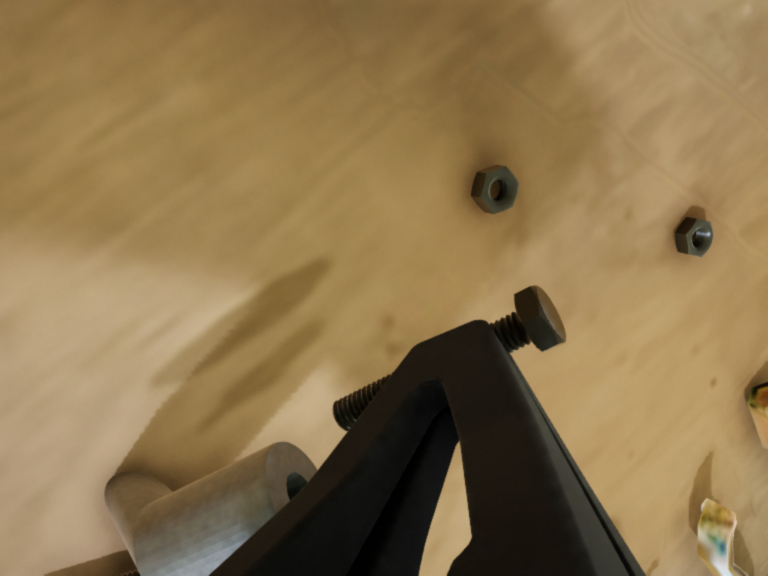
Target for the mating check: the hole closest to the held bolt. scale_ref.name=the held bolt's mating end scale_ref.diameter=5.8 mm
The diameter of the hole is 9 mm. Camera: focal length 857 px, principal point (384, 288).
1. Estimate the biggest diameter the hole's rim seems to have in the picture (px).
52
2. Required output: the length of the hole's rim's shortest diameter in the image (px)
24
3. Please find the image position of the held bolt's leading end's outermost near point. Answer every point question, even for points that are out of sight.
(333, 419)
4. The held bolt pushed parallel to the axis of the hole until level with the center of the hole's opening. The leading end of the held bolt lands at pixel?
(280, 446)
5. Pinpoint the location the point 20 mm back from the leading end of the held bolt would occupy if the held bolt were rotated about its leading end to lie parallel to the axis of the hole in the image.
(441, 368)
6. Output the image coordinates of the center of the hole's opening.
(301, 496)
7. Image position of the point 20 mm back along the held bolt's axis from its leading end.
(438, 368)
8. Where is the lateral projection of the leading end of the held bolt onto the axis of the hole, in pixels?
(364, 468)
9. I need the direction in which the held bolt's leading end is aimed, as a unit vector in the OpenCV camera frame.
[-0.82, 0.45, 0.35]
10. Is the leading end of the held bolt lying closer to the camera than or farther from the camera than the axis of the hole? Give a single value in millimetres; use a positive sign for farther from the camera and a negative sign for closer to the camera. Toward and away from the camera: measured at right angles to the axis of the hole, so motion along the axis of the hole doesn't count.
+0.1
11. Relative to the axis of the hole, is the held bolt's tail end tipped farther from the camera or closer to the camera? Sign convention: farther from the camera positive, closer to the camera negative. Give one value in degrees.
-3.9
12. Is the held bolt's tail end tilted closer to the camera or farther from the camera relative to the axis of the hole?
closer
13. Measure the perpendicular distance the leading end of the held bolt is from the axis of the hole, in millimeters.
9.5
